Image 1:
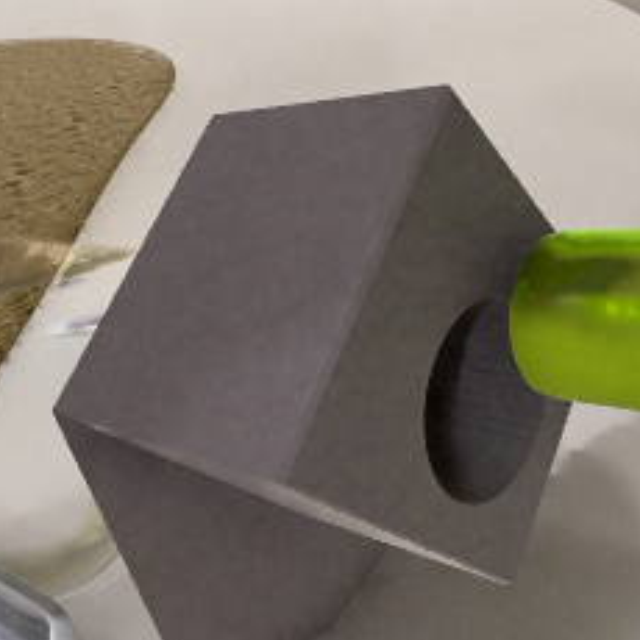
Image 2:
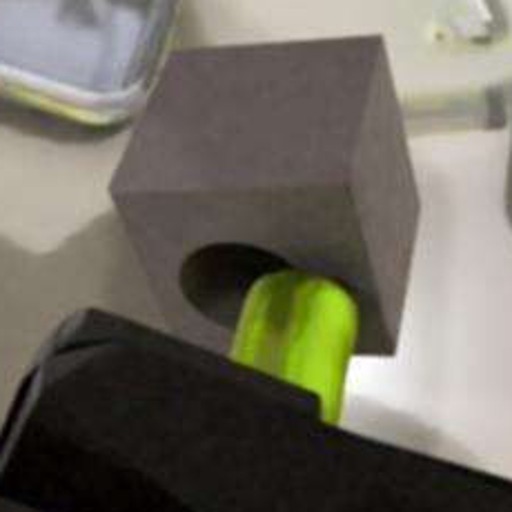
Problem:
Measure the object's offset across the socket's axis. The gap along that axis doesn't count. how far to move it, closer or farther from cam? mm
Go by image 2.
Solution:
farther, 4.4 mm
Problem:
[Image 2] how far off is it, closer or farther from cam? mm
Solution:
closer, 4.4 mm
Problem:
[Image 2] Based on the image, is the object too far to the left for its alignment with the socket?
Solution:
No
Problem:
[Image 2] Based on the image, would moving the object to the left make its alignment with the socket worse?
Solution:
No
